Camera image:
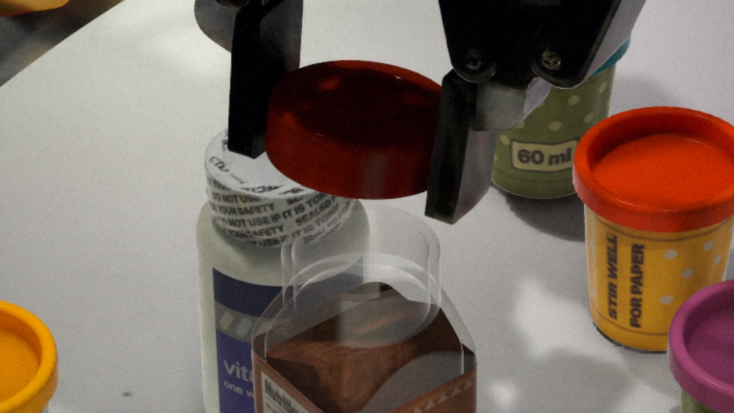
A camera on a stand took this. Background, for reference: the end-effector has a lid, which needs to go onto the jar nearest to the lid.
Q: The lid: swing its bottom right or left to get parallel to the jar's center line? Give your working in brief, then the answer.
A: Bottom at (359, 153)
10 mm back along its center line: (363, 115)
If it were straight, that would be at (358, 118)
The difference has a component of 5.0 px right
At about 4.33 px/mm, that's 5.0 / 4.33 = 1.2 mm
Its top leans asin(1.2 / 10) = 7° that way, so its bottom points left
So: right
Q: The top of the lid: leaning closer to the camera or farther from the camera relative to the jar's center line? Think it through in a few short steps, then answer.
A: Bottom at (359, 153)
10 mm back along its center line: (363, 115)
If it were straight, that would be at (358, 118)
The difference has a component of 3.0 px farther from the camera
At about 2.47 px/mm, that's 3.0 / 2.47 = 1.2 mm
Its top leans asin(1.2 / 10) = 7° that way, so its bottom points closer to the camera
So: farther
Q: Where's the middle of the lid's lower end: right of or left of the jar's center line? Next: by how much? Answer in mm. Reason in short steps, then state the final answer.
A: Bottom at (359, 153), jar at (360, 250)
Gap along the axis ≈ 28.6 mm
Pushed straight on, it lands at (362, 250)
Its miss has a component of 1.5 px right
Scale that way ≈ 4.19 px/mm
Offset = 1.5 / 4.19 = 0.4 mm
So: right, 0.4 mm
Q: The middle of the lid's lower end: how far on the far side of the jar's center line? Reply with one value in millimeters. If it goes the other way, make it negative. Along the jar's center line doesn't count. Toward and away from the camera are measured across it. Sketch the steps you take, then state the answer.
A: Bottom at (359, 153), jar at (360, 250)
Gap along the axis ≈ 28.6 mm
Pushed straight on, it lands at (362, 250)
Its miss has a component of 0.7 px closer to the camera
Scale that way ≈ 2.55 px/mm
Offset = 0.7 / 2.55 = 0.3 mm
So: -0.3
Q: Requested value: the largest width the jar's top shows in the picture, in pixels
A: 159 px
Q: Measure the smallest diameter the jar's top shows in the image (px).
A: 97 px
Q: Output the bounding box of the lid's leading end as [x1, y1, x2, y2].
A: [265, 109, 454, 200]
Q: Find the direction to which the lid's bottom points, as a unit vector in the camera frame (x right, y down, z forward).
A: [-0.09, 0.87, 0.49]
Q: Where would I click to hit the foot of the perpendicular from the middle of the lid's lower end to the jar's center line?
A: (357, 153)
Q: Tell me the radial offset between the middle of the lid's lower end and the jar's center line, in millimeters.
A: 0.5 mm
